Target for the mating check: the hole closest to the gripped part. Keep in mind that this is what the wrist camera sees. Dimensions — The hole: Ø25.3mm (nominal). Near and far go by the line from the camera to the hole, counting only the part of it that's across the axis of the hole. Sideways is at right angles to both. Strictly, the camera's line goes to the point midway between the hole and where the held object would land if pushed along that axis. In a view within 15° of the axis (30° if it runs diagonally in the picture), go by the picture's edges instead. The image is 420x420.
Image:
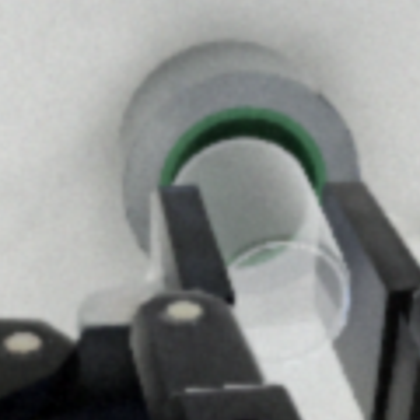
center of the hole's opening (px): (243, 188)
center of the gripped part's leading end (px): (239, 206)
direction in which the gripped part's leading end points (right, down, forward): [-0.03, -0.29, 0.96]
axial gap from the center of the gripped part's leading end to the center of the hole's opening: 7.3 mm
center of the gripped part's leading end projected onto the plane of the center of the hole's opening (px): (234, 191)
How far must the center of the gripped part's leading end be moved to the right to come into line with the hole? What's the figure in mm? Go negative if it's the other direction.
1.8
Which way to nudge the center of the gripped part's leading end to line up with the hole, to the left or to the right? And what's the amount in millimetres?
right, 1.8 mm
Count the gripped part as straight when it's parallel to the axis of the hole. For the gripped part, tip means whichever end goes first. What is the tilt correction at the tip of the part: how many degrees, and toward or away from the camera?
3° away from the camera
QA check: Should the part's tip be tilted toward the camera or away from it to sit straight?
The tip should be tilted 3° away from the camera.
